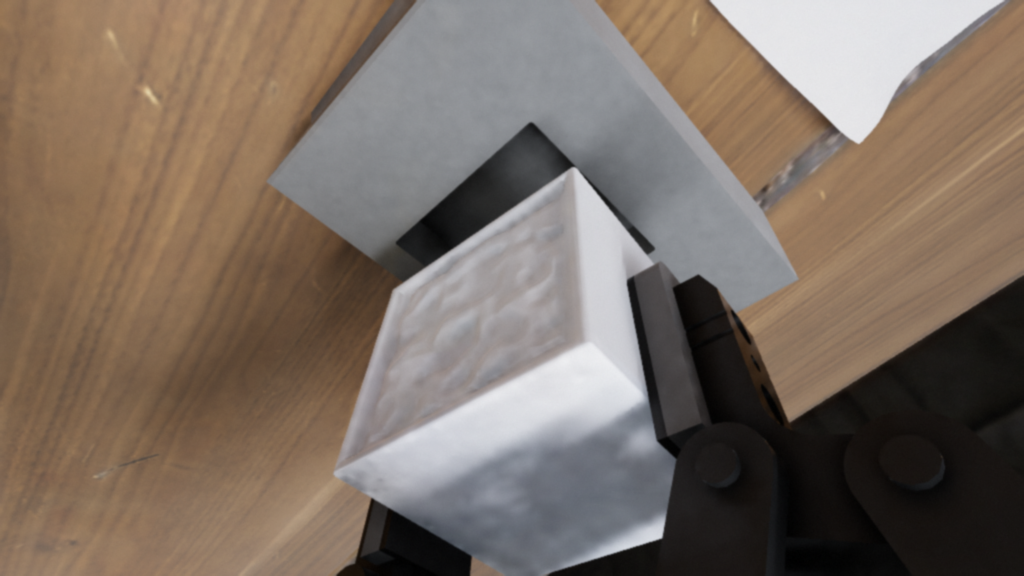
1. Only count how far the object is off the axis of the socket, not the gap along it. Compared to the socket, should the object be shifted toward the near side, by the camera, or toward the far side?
Toward the far side, 5.9 mm.

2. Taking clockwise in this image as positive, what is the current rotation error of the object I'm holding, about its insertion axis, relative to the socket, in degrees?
+5°

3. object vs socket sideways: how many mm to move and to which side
6.2 mm, left

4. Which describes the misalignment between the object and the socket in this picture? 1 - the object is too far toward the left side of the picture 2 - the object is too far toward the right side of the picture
2

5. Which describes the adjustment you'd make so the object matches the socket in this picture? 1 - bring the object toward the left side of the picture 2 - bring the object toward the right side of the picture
1
